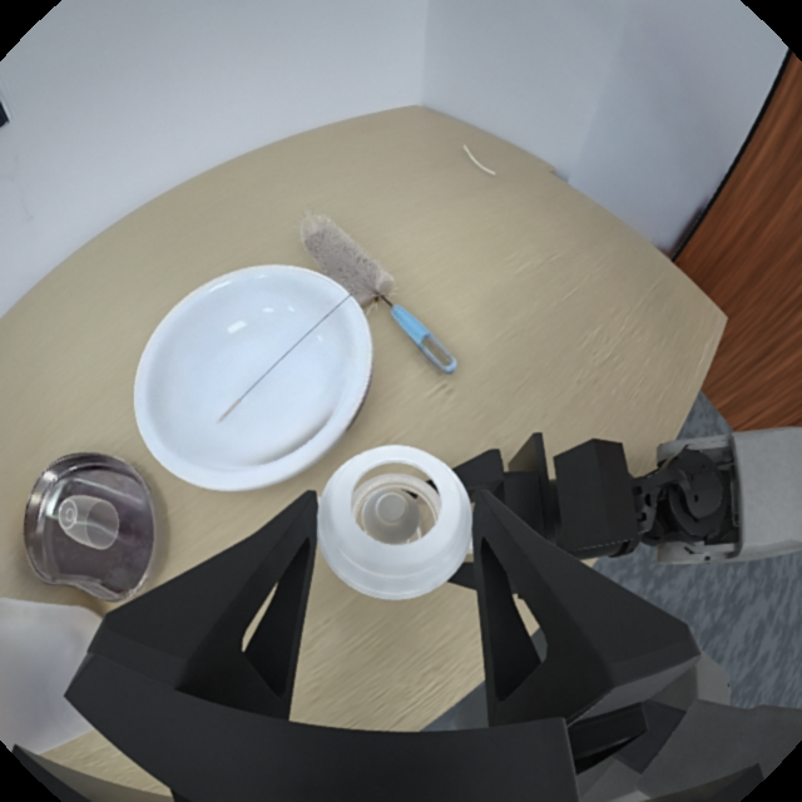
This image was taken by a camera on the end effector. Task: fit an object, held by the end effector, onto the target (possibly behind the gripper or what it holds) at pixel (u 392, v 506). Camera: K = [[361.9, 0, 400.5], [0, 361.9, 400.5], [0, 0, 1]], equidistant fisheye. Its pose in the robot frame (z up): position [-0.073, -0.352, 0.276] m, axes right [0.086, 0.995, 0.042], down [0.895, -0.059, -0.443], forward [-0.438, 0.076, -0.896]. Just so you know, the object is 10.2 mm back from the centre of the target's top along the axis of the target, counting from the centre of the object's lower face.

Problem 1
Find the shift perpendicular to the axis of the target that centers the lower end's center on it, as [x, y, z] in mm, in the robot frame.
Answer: [-7.4, 0.1, 0.0]

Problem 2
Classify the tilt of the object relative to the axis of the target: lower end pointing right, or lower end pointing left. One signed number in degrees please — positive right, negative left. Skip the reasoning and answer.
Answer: 0

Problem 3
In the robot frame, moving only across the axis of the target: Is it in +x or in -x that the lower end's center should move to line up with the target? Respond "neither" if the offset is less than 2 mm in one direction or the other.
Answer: -x

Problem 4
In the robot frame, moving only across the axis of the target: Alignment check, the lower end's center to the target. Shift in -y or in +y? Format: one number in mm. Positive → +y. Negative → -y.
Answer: +0.1

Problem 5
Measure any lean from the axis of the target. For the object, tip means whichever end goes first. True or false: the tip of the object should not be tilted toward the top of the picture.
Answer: False

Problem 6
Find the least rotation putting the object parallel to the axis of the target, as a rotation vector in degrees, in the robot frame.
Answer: [1, 8, 0]

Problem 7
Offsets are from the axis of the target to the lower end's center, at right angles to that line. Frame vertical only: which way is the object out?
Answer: Toward the bottom

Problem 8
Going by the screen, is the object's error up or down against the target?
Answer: The error is down on the screen.

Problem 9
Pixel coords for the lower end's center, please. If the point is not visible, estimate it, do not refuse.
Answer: [394, 523]

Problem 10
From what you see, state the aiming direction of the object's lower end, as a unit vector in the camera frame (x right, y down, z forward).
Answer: [-0.04, 0.57, 0.82]

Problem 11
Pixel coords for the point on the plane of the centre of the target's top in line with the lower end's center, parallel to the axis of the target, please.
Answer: [393, 526]

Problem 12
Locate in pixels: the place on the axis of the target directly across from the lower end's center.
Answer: [392, 501]

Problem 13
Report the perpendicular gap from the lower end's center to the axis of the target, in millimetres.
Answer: 7.4
